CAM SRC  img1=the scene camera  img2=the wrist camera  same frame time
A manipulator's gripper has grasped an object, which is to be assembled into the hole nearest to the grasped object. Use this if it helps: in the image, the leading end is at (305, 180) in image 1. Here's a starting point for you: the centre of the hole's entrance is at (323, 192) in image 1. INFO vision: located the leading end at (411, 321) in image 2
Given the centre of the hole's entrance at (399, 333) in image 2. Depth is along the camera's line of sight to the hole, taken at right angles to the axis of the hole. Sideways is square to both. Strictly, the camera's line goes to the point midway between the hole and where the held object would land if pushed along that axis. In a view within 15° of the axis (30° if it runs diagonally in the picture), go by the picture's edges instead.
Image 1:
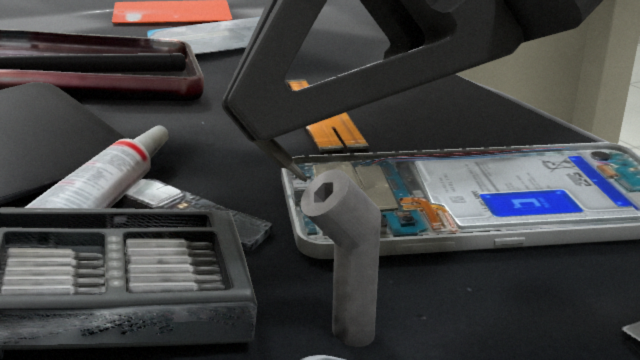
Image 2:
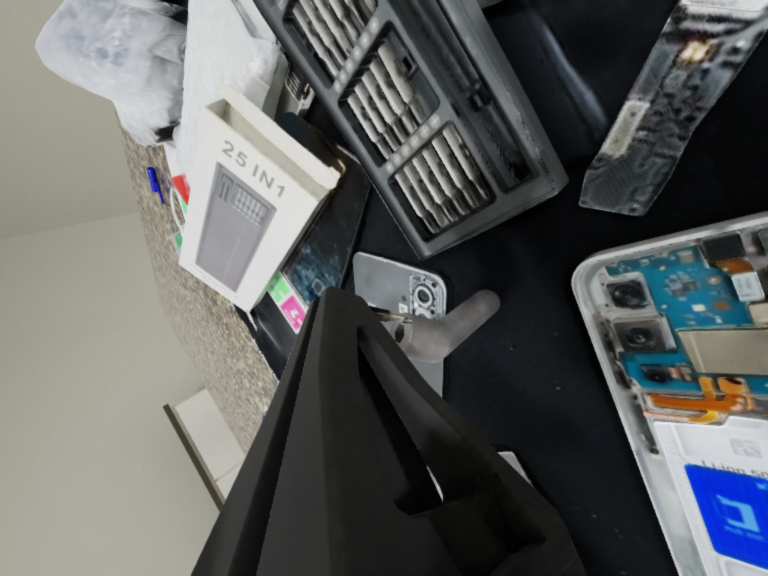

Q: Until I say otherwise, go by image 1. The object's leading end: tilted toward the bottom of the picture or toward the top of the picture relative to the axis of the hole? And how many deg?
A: Up, 1°
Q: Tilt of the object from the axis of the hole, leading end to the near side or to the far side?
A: Far side
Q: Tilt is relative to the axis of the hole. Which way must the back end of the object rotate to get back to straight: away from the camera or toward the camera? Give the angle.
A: Away from the camera, 4°
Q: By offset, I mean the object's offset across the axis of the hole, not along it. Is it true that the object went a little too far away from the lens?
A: Yes
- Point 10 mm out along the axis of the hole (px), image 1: (302, 171)
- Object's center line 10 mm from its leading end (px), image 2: (385, 315)
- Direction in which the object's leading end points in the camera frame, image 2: [0.91, 0.23, 0.33]
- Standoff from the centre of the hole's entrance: 0.7 mm
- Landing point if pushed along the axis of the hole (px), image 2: (413, 321)
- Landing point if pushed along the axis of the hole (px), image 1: (307, 181)
